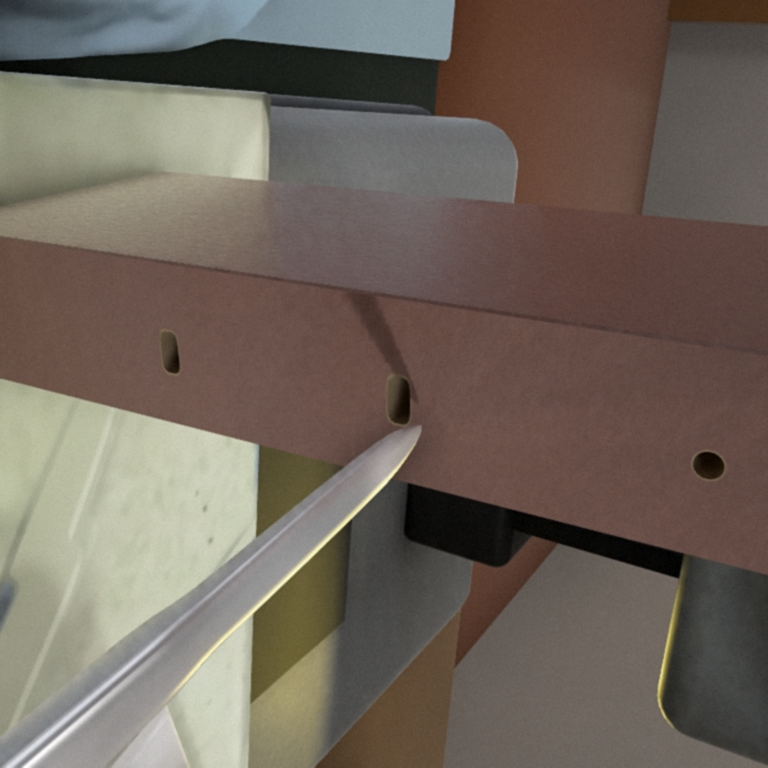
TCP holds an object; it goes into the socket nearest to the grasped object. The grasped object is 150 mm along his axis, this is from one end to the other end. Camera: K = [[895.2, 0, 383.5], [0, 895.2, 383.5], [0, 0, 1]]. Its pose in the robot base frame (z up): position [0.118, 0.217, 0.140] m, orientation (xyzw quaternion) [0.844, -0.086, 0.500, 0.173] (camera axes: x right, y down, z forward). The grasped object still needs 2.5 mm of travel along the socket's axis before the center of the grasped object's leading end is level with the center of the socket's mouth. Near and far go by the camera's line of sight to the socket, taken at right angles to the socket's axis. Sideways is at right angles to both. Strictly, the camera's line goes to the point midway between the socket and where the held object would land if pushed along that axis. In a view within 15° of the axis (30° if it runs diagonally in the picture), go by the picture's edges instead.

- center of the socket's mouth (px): (398, 400)
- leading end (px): (420, 428)
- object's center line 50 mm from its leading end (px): (175, 645)
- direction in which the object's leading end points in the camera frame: [0.40, -0.28, 0.87]
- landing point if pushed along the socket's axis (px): (429, 420)
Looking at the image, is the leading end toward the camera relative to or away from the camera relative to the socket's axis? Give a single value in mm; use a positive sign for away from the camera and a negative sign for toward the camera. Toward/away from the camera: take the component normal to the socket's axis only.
-1.8
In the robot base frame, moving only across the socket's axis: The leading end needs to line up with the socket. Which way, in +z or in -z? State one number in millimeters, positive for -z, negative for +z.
4.4
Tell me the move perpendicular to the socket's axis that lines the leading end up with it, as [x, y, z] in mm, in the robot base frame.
[0.0, 1.8, -4.4]
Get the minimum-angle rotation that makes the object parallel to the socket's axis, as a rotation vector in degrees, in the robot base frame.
[0, -5, 5]
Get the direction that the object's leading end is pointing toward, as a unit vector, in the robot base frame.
[0.99, -0.06, -0.09]
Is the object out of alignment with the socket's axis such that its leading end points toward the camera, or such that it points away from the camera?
away
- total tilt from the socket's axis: 7 degrees
